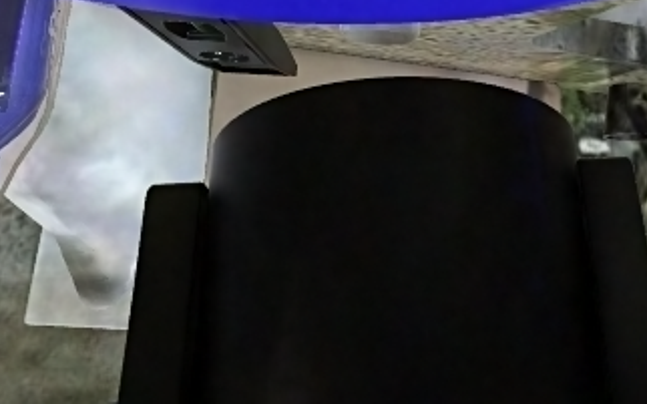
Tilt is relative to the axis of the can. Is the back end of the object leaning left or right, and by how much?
Right, 5°
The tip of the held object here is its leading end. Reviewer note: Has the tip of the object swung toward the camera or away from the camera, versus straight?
The tip has swung 16° away from the camera.
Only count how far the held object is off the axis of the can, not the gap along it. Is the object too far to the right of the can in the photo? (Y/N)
Y
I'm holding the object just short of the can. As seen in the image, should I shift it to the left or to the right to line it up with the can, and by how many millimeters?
To the left, 3.7 mm
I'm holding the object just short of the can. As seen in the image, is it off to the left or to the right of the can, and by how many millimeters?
To the right, 3.7 mm
